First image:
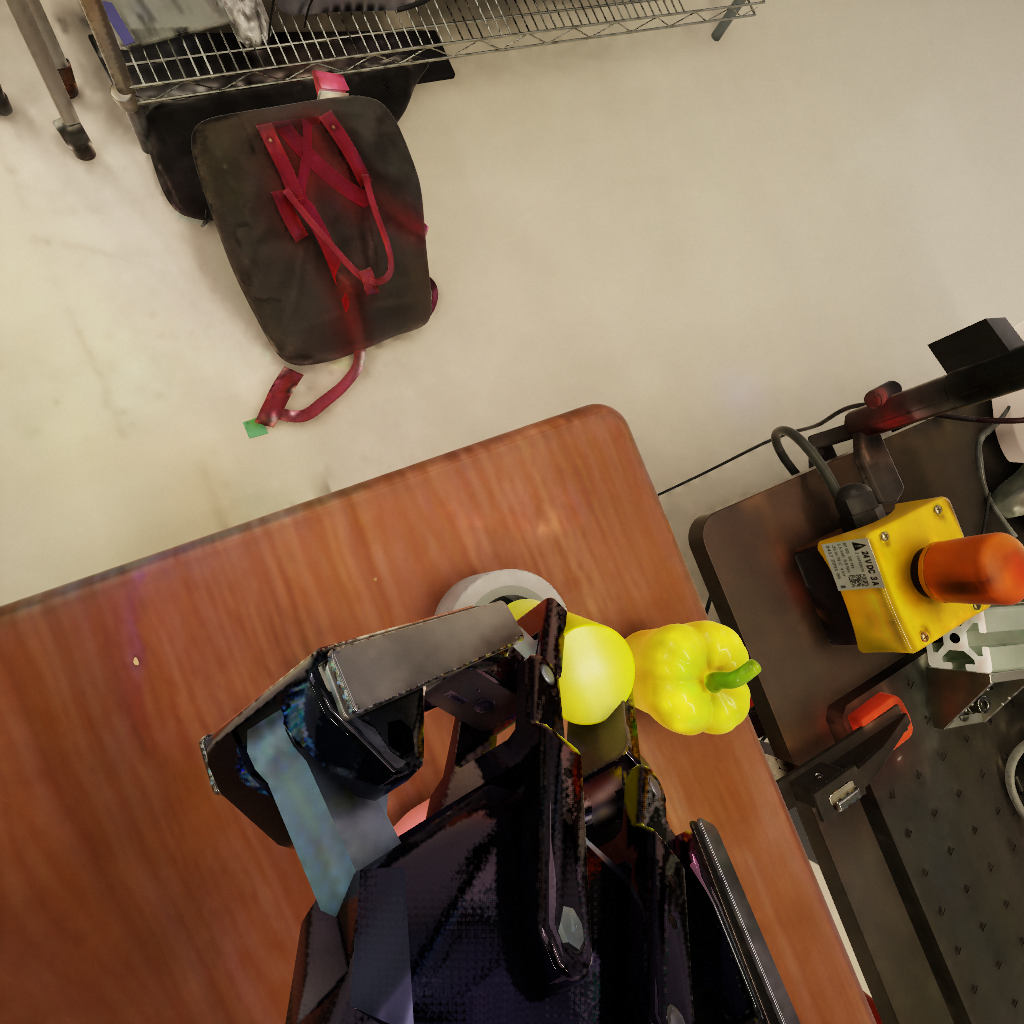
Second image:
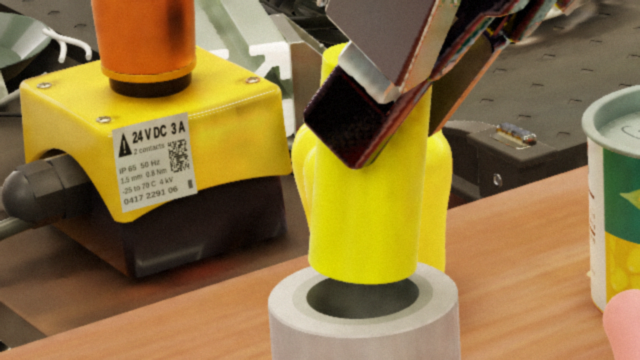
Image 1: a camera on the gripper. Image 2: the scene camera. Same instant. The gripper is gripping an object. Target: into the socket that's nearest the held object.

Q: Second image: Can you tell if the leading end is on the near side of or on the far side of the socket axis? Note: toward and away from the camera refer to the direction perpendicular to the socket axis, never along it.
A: Far side
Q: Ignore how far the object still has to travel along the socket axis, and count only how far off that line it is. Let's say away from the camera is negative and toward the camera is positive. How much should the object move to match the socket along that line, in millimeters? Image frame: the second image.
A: +3.2 mm
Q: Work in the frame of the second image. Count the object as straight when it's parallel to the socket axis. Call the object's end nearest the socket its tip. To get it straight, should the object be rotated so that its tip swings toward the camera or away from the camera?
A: Away from the camera
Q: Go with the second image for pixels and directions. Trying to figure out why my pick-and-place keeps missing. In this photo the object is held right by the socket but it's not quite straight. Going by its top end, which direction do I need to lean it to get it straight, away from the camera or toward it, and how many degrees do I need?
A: Toward the camera, 2°
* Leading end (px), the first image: [525, 636]
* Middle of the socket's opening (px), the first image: [512, 633]
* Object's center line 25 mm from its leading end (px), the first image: [549, 650]
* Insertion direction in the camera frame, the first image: [-0.29, 0.15, 0.94]
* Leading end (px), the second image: [362, 263]
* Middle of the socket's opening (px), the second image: [362, 294]
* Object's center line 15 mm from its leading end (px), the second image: [366, 211]
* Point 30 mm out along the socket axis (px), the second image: [356, 191]
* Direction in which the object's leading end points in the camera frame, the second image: [-0.06, 0.94, 0.34]
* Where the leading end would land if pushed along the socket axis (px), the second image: [364, 289]
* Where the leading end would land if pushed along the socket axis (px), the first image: [519, 635]
